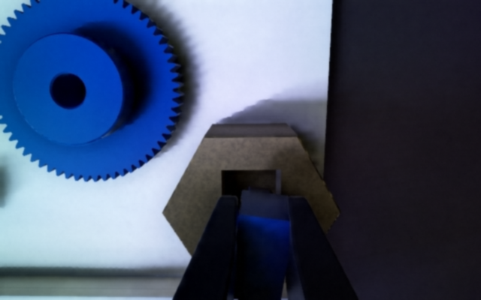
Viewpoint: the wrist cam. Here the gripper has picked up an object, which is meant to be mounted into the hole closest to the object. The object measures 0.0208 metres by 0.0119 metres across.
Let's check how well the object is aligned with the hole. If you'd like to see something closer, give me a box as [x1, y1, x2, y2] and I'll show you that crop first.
[180, 140, 340, 300]
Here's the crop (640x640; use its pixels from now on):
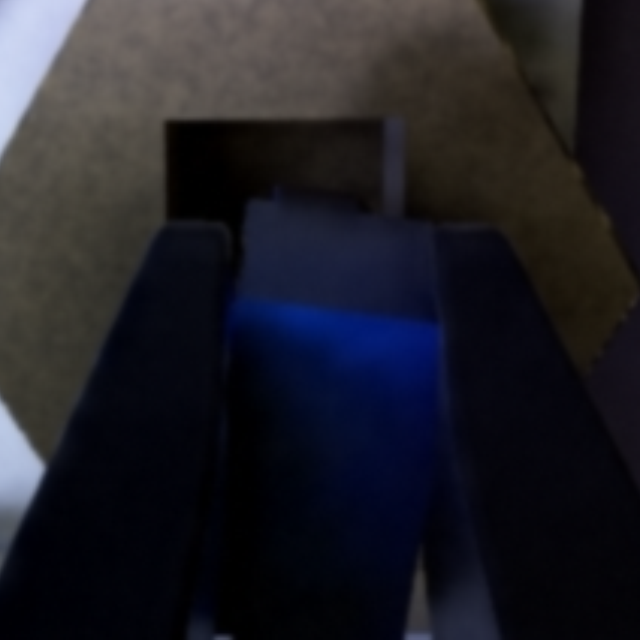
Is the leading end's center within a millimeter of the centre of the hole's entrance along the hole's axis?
Yes
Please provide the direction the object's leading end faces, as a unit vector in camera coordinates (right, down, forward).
[0.04, -0.23, 0.97]
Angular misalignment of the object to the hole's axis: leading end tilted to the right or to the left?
Right
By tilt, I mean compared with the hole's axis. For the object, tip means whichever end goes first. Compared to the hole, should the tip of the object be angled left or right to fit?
Left.
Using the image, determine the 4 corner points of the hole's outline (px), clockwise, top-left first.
(164, 120), (404, 118), (400, 454), (171, 455)
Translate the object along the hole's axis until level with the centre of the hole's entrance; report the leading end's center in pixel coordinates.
(315, 291)
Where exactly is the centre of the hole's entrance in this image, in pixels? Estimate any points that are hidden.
(285, 291)
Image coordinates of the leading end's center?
(315, 295)
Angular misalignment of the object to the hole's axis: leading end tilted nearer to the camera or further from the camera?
Nearer
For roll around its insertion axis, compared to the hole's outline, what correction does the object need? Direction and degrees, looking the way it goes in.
Counterclockwise 7.8°
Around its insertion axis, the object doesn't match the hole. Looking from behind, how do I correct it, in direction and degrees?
Counter-clockwise by 7.8°
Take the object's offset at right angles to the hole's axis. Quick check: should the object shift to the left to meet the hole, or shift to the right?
It should shift to the left.
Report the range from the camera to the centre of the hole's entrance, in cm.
10.7 cm
